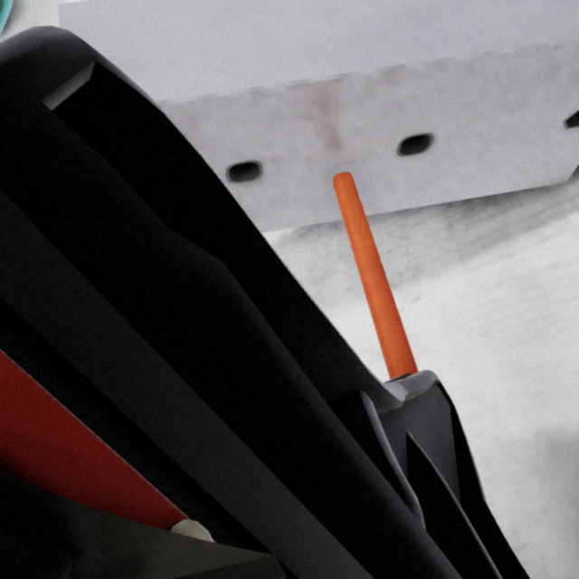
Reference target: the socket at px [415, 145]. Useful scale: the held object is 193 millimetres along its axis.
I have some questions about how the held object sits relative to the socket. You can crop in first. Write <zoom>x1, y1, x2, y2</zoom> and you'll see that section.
<zoom>190, 40, 510, 360</zoom>
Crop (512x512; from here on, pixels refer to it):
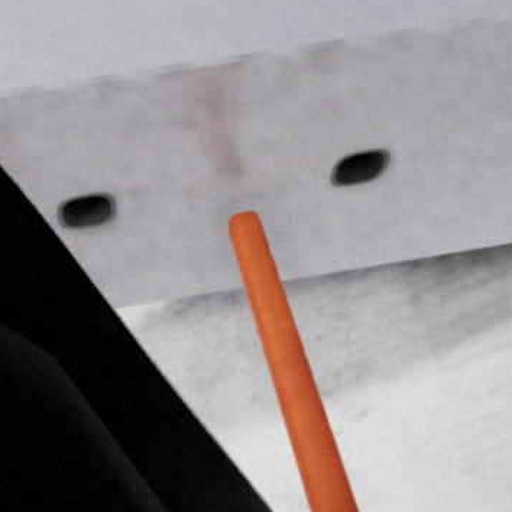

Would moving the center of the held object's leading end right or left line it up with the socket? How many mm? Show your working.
Leading end at (241, 217), socket at (360, 168)
Gap along the axis ≈ 4.4 mm
Pushed straight in, it lands at (235, 192)
Its miss has a component of 126.8 px left
Scale that way ≈ 6.85 px/mm
Offset = 126.8 / 6.85 = 18.5 mm
Final answer: right, 18.5 mm

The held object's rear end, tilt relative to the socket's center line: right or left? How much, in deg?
right, 3°

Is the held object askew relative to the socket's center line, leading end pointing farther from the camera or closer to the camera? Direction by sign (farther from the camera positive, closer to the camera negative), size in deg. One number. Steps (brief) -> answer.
If it were straight, the held object would be seen about 59° from end-on
It's seen about 65° from end-on
Its rear end leans 65 - 59 = 6° farther from the camera, so its leading end points closer to the camera
Final answer: -6
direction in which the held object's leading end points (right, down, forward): [-0.25, -0.92, 0.29]
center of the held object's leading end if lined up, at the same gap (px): (367, 192)
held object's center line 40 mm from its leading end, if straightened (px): (305, 471)
